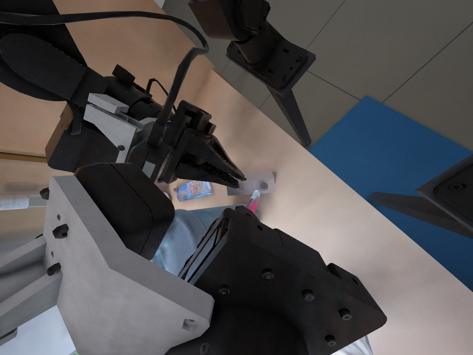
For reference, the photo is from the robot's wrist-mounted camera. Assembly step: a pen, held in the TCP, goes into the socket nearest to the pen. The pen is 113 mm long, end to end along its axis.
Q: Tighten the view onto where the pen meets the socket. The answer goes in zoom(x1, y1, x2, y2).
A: zoom(220, 130, 320, 230)
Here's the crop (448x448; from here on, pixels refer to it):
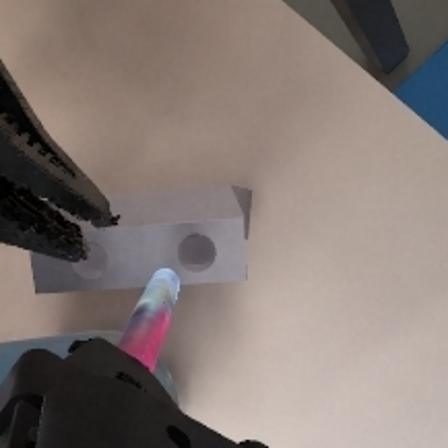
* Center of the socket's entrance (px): [196, 253]
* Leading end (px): [169, 274]
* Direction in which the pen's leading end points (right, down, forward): [0.26, -0.21, 0.94]
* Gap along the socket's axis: 5 mm
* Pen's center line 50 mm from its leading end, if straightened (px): [175, 343]
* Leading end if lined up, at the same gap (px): [197, 258]
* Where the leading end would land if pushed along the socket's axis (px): [169, 268]
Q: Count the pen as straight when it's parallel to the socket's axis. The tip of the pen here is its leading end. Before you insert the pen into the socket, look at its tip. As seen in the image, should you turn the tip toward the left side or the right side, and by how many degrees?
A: The left side, 8 degrees
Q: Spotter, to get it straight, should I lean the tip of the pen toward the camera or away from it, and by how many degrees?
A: Toward the camera, 8°
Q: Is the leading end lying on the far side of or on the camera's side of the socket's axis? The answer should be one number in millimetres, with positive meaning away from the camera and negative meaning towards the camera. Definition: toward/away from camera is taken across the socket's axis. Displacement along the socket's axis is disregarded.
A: 5
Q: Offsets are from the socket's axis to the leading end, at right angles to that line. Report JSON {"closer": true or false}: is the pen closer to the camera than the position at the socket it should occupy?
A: {"closer": false}
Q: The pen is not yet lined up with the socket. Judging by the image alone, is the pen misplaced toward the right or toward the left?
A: Toward the left
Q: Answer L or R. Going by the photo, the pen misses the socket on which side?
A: L
